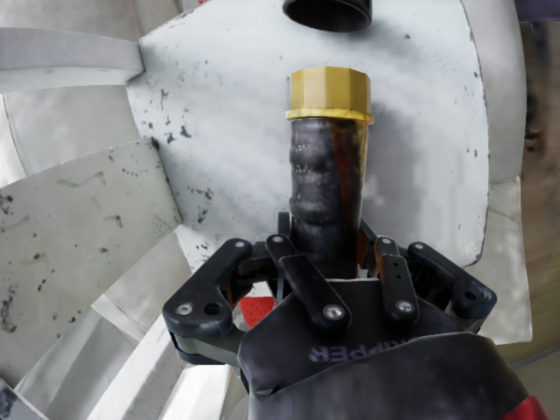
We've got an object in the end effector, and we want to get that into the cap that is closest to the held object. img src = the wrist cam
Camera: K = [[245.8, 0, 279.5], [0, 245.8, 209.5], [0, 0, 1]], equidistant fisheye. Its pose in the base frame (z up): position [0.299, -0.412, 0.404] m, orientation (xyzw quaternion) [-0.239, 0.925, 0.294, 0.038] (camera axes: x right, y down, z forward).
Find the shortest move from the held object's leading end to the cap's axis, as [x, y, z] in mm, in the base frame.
[7.1, 2.0, 2.1]

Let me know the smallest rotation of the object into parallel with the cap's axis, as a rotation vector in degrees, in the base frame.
[-5, 0, -9]

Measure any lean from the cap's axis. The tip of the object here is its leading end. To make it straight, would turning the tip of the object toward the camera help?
Yes

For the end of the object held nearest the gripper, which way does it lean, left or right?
right

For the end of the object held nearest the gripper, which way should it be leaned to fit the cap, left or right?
left

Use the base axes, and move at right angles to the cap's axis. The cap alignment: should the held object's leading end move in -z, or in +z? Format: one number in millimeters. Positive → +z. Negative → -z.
2.1

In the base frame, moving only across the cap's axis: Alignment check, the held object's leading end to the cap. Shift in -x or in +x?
+x

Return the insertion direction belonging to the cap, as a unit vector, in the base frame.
[0.32, -0.92, -0.21]

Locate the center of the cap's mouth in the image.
(326, 16)

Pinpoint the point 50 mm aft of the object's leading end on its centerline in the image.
(328, 162)

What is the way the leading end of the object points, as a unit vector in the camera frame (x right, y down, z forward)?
[0.01, -0.96, -0.28]

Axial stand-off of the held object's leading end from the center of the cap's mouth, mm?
38.2 mm

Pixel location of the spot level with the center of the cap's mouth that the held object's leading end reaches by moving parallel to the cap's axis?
(339, 20)

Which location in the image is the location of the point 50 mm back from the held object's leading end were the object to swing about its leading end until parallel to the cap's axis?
(315, 160)

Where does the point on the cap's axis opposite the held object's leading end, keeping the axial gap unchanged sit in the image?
(317, 74)
